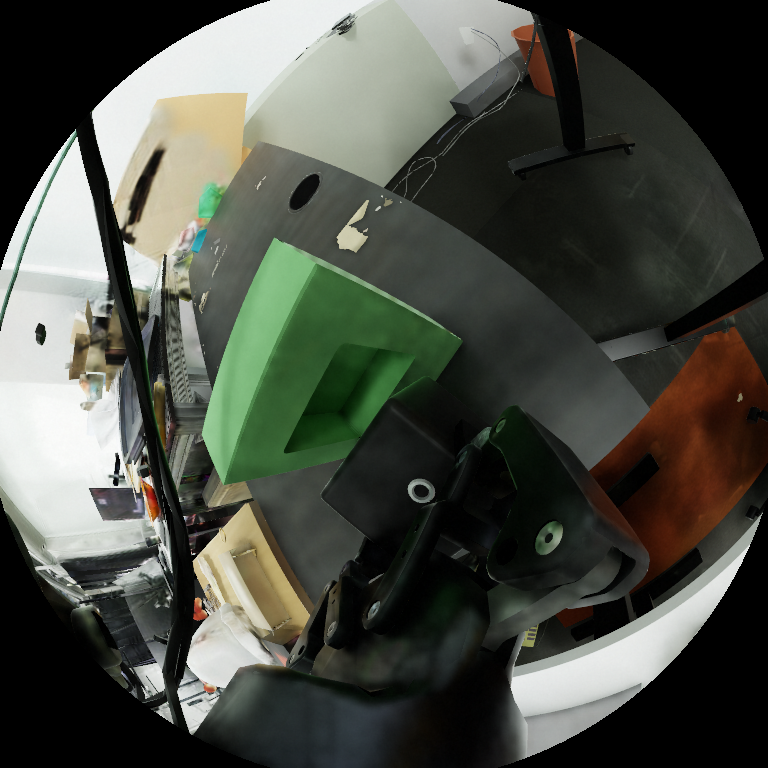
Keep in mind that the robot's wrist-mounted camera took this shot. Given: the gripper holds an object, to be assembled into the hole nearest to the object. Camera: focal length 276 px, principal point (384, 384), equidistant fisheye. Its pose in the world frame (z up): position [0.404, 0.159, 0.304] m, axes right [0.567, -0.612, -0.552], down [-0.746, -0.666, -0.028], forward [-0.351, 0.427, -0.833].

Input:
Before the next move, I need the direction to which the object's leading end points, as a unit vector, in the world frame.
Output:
[-0.06, 0.96, 0.28]
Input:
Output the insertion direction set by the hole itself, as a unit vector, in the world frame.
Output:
[-0.08, 1.00, 0.00]
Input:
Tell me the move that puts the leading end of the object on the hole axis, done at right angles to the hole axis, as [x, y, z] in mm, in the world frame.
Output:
[5.6, 0.4, 5.0]
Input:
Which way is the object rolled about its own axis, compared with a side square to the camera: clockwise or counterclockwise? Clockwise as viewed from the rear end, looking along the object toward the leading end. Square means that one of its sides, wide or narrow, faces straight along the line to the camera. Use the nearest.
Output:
counterclockwise
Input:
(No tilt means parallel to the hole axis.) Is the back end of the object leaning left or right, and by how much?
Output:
Right, 7°
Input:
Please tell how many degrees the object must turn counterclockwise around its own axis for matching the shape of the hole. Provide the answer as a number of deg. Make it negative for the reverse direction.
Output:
0
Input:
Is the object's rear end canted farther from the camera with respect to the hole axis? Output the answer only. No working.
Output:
yes
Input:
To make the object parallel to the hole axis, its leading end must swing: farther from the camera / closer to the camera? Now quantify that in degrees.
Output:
farther, 15°
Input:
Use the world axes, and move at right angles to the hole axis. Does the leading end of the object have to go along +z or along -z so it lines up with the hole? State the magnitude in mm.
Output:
+z, 5.0 mm
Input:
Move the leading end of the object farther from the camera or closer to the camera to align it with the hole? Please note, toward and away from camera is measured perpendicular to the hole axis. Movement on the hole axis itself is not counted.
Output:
closer
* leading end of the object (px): (375, 430)
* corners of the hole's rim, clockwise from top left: (344, 337), (416, 355), (360, 439), (282, 453)
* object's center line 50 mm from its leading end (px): (441, 482)
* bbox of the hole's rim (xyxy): [282, 337, 416, 453]
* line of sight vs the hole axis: 61°
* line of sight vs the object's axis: 83°
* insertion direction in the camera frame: [-0.65, -0.61, 0.45]
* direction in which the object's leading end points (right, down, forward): [-0.77, -0.60, 0.20]
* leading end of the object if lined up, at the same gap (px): (375, 424)
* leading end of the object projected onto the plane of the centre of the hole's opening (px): (354, 408)
